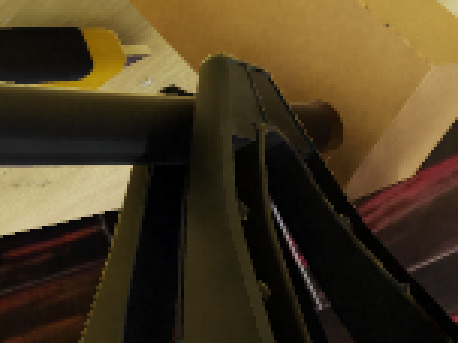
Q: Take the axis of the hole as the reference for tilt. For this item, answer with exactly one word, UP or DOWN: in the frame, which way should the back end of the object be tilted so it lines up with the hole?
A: DOWN
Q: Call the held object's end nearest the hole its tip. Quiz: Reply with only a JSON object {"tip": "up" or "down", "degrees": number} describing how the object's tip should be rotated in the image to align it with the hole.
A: {"tip": "up", "degrees": 7}
